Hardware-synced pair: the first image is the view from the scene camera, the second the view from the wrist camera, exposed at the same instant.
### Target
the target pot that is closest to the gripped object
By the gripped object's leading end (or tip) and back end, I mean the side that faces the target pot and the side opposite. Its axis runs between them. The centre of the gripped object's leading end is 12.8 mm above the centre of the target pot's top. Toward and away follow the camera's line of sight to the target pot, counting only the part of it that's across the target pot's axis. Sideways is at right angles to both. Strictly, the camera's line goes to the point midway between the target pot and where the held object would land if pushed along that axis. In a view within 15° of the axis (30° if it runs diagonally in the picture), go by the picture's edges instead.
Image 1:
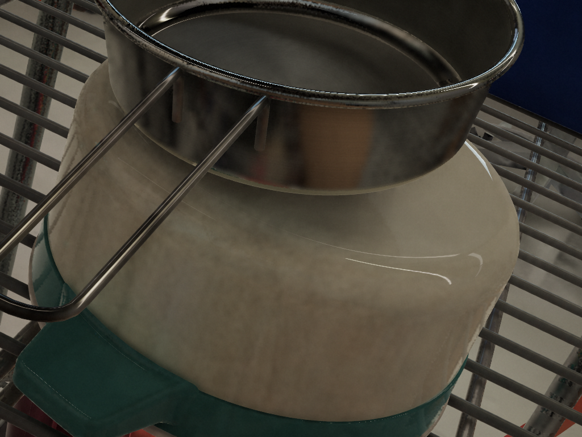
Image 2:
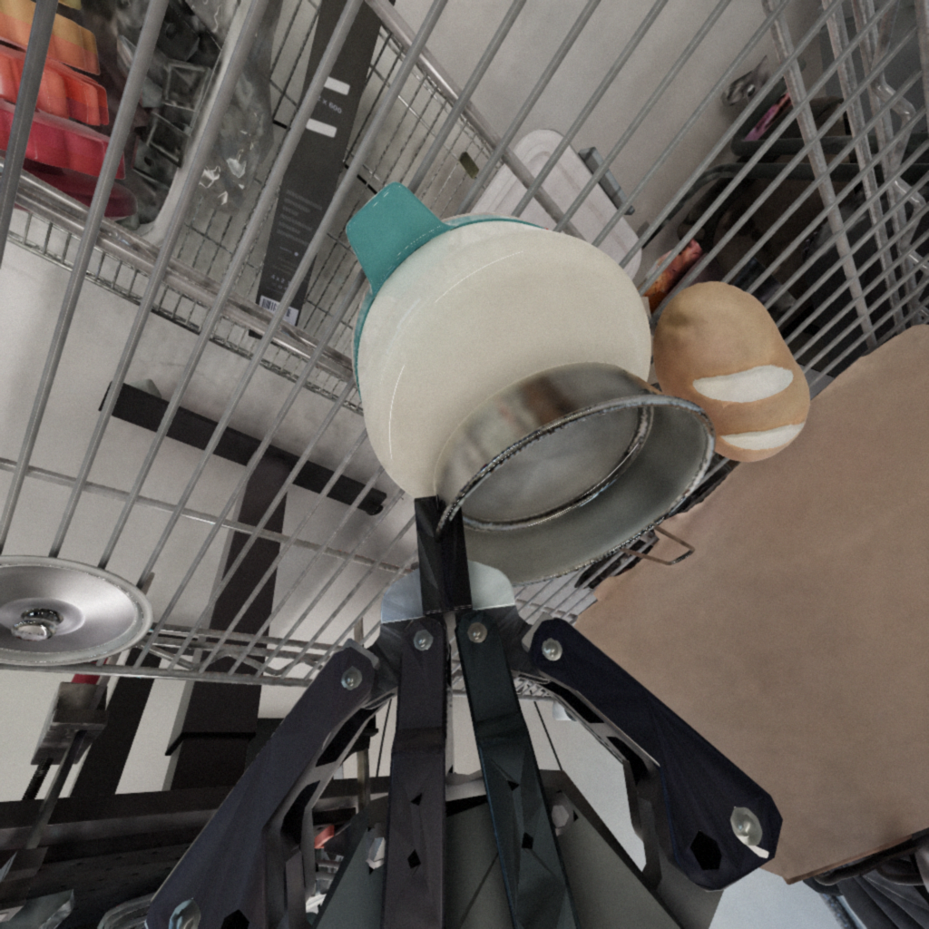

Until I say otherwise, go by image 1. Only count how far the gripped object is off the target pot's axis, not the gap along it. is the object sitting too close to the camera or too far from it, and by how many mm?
too close to the camera, 9.7 mm

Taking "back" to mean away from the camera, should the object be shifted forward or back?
back

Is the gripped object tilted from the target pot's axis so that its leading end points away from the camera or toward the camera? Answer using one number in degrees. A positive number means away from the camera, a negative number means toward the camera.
6.9

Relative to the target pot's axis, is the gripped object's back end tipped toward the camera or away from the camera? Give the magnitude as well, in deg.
6.9° toward

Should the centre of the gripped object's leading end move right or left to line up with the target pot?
right

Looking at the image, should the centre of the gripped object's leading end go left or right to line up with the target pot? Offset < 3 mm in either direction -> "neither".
right

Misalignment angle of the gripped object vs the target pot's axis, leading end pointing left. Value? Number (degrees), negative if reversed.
-9.2
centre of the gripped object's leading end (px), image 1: (291, 91)
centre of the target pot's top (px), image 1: (317, 134)
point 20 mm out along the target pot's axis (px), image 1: (344, 66)
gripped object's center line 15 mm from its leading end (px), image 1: (300, 37)
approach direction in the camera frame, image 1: [-0.32, 0.80, 0.51]
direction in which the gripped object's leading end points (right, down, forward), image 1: [-0.15, 0.78, 0.61]
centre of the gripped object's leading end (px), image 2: (541, 456)
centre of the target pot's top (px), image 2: (523, 412)
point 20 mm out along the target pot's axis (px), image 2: (545, 438)
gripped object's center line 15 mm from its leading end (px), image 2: (558, 485)
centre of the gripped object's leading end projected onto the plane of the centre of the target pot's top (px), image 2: (528, 439)
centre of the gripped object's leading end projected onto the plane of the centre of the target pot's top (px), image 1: (274, 135)
